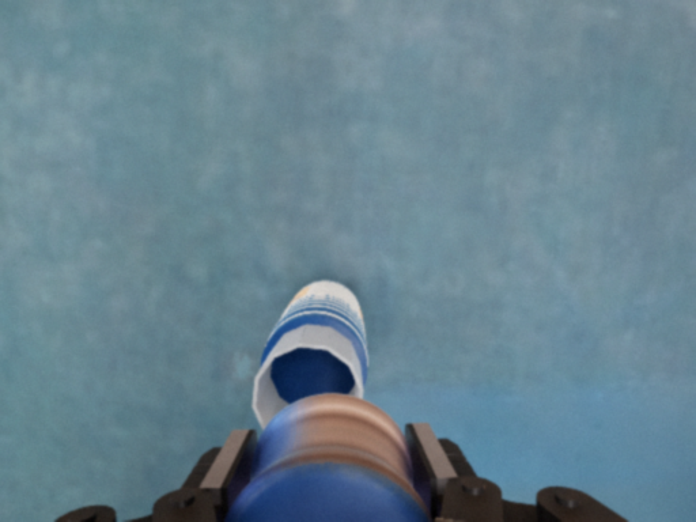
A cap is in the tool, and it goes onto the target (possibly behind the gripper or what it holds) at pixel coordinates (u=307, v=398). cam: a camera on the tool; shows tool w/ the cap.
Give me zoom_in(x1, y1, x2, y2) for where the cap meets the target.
zoom_in(180, 242, 460, 522)
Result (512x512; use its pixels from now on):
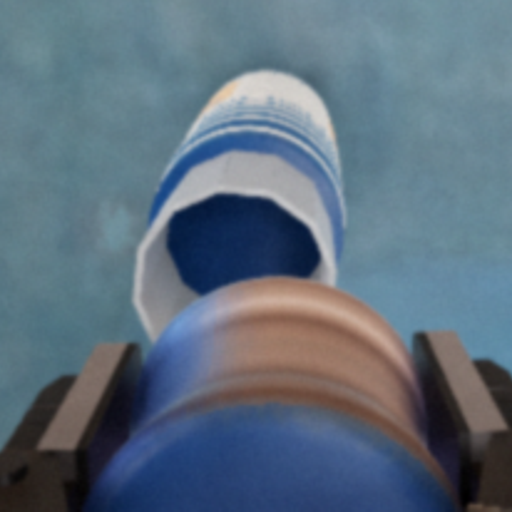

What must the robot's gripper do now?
Tilt the cap's back end 5 deg to the near side, pivoting on its leading end. Move the cap 11 mm left and 8 mm to the near side. Then slide it straight on.

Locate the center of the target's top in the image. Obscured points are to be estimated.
(234, 285)

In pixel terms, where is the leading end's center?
(279, 413)

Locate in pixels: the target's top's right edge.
(336, 297)

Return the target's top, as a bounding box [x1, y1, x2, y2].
[133, 185, 336, 384]

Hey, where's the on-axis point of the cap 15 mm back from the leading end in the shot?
(277, 473)

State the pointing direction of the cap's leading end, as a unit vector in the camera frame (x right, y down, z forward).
[-0.01, -0.15, 0.99]

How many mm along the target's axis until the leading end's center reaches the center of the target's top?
33 mm

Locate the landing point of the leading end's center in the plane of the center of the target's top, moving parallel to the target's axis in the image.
(283, 331)

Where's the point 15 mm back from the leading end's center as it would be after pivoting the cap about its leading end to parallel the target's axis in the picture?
(277, 465)
